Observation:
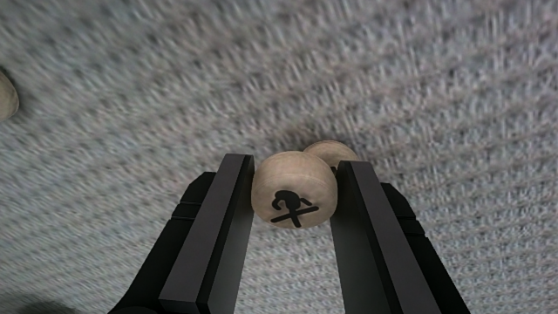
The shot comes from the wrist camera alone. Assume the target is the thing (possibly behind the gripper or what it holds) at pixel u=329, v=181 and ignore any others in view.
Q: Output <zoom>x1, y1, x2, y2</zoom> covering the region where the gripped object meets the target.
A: <zoom>200, 20, 430, 250</zoom>
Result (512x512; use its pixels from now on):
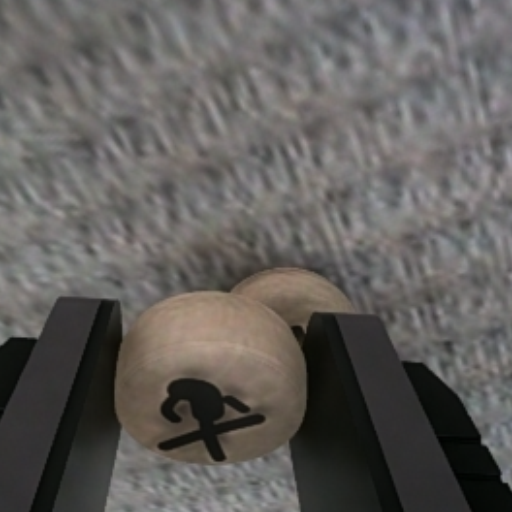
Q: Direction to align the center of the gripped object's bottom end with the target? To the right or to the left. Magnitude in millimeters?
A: Right, 11.6 mm
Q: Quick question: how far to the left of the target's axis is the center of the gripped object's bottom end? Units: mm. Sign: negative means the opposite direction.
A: +11.6
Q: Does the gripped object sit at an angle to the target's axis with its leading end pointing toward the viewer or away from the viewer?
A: Toward
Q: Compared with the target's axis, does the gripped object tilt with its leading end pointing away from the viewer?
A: No
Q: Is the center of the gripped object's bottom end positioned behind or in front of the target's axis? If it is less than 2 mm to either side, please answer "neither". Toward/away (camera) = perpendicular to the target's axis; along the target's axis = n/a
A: In front
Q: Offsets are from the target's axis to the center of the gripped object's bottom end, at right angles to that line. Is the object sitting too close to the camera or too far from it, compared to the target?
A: Too close
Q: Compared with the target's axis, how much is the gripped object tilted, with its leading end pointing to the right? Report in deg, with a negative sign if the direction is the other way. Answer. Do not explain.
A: +1
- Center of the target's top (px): (288, 358)
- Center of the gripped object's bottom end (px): (209, 353)
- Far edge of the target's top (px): (291, 412)
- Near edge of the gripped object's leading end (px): (196, 286)
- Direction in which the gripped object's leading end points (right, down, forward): [0.06, -0.65, 0.75]
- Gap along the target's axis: 11.1 mm
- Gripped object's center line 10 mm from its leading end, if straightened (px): (208, 402)
